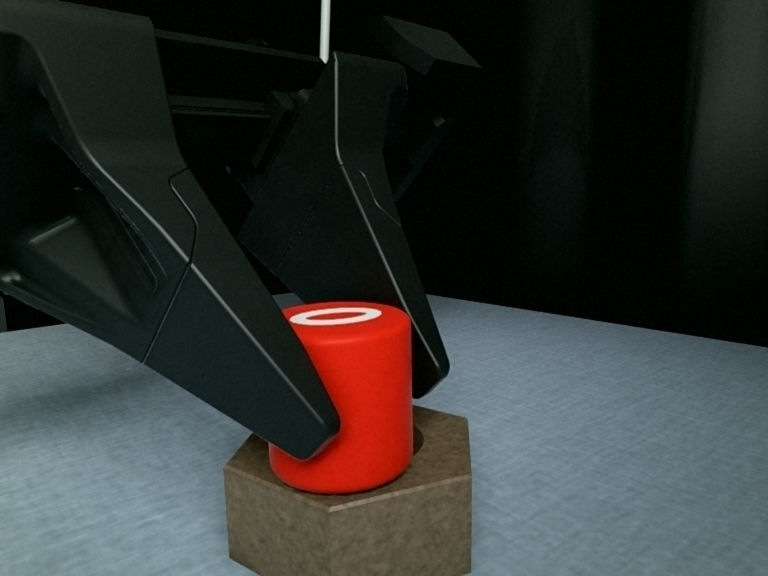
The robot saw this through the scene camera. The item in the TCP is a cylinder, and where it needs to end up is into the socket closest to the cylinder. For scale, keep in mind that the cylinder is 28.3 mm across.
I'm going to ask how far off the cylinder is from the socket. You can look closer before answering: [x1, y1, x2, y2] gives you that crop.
[170, 226, 520, 576]
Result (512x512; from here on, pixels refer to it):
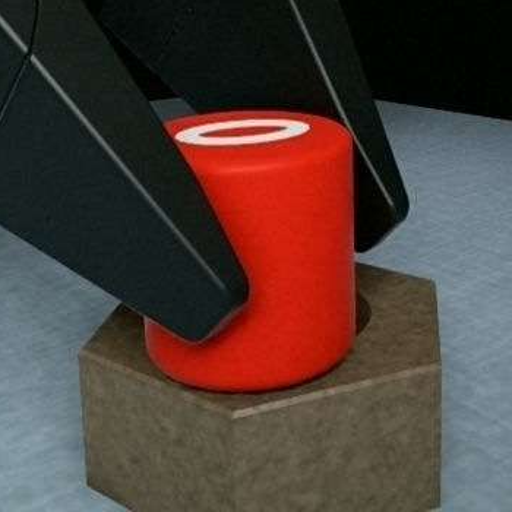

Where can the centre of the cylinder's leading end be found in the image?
(251, 339)

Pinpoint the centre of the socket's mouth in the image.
(272, 311)

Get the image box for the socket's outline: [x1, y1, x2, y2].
[172, 274, 370, 358]

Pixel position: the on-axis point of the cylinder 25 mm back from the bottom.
(244, 163)

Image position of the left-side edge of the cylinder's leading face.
(147, 345)

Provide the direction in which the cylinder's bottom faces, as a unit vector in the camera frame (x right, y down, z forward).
[0.02, 0.98, 0.20]

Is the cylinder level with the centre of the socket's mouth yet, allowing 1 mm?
Yes

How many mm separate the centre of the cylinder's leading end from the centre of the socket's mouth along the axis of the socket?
0.9 mm

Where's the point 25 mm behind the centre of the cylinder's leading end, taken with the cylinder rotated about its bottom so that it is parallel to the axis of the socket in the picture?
(246, 161)

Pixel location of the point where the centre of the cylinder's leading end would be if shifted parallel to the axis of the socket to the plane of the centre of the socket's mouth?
(252, 345)

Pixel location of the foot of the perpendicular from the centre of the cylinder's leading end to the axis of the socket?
(272, 305)

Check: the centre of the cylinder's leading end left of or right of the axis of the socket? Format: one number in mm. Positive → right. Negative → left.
-3.1

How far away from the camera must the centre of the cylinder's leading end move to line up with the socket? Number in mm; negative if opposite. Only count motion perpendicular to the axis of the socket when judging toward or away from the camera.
10.7

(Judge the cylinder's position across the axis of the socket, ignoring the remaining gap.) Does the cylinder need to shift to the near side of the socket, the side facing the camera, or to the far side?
far

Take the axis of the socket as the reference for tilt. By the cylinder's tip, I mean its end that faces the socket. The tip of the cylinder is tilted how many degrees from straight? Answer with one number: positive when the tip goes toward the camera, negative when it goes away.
-2°

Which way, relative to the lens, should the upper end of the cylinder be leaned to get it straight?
Away from the lens
